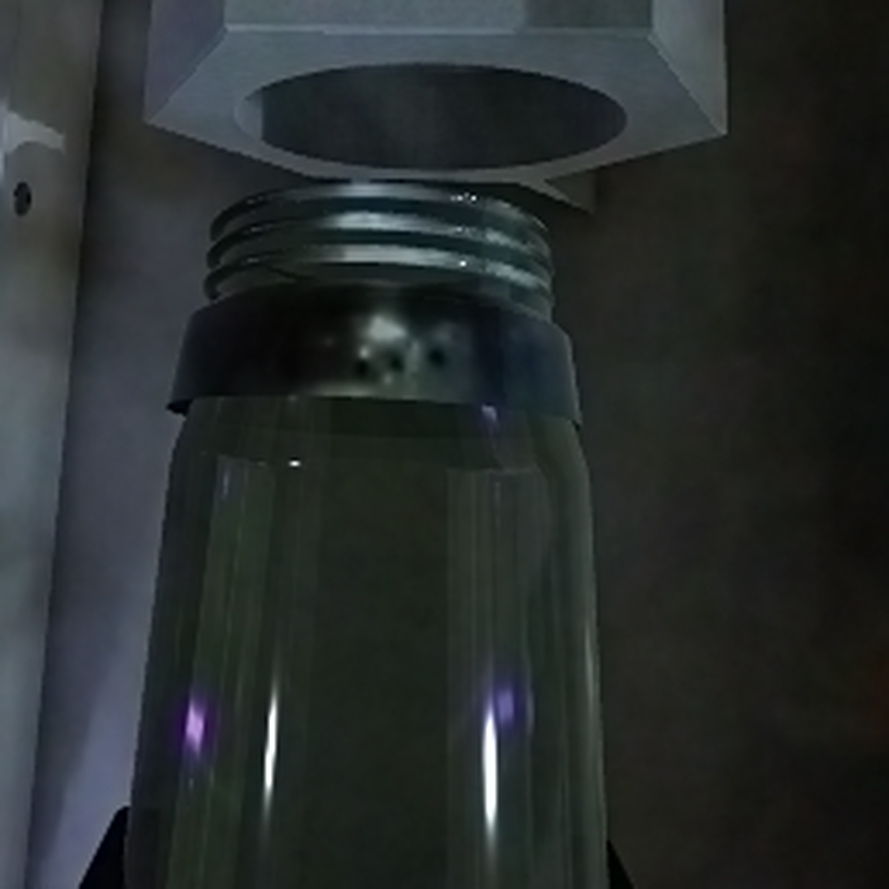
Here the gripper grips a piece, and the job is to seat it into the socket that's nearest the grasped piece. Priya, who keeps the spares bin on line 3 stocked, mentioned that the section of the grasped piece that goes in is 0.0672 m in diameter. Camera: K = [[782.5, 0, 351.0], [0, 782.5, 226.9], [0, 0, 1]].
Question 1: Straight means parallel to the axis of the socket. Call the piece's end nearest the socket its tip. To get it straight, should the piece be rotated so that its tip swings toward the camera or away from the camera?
Toward the camera
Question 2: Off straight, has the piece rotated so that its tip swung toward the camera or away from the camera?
Away from the camera
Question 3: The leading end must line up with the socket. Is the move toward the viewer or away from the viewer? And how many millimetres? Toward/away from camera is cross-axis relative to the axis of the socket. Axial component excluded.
Hard to tell from this view: somewhere between 14 mm toward and 4 mm toward. I'd look again from closer, or from another side.
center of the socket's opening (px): (426, 129)
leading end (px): (379, 242)
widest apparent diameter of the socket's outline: 393 px
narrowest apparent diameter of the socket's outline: 107 px
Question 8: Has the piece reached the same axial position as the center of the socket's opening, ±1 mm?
no
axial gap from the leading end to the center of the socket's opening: 20 mm
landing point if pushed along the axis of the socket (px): (382, 137)
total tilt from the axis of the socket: 10.8 deg
